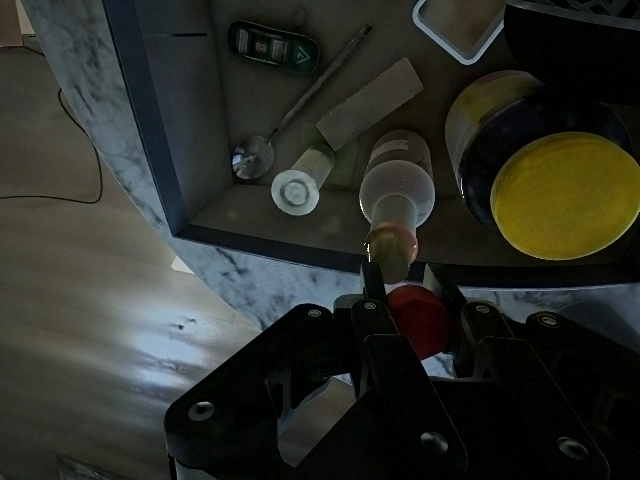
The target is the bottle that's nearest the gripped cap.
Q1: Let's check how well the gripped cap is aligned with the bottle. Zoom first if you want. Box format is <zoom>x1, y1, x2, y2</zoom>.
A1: <zoom>360, 240, 490, 370</zoom>
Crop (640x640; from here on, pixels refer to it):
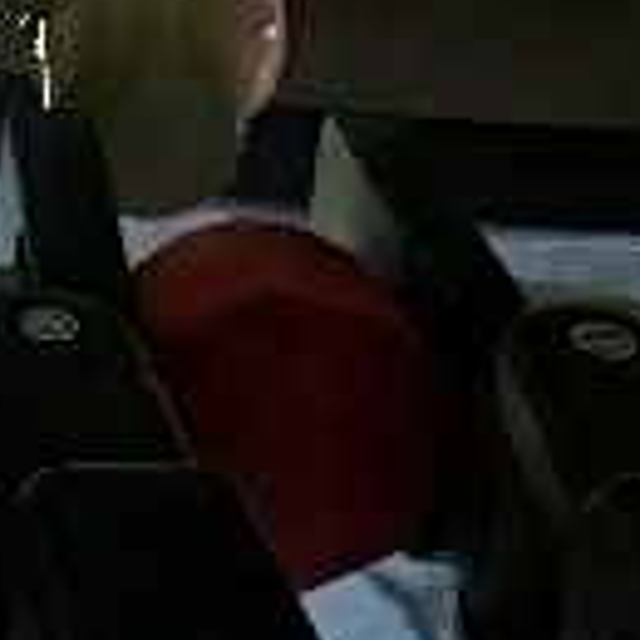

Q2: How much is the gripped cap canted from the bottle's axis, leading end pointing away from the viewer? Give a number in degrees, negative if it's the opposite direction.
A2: +15

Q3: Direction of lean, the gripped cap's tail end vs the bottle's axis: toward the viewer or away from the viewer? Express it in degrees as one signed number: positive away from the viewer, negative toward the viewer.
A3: -15

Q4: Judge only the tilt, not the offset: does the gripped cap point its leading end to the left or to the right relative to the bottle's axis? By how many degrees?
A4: 12 degrees left

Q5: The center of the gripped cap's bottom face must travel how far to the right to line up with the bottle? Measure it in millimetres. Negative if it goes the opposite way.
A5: -9.8

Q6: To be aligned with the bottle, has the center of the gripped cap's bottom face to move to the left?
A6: yes
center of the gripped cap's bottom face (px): (245, 359)
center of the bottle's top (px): (141, 140)
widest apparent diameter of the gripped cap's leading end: 303 px
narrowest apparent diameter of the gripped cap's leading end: 272 px
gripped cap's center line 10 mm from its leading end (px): (273, 417)
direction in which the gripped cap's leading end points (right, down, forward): [0.02, -0.24, 0.97]
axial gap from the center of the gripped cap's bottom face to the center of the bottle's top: 29.6 mm
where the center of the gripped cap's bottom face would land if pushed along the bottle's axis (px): (248, 153)
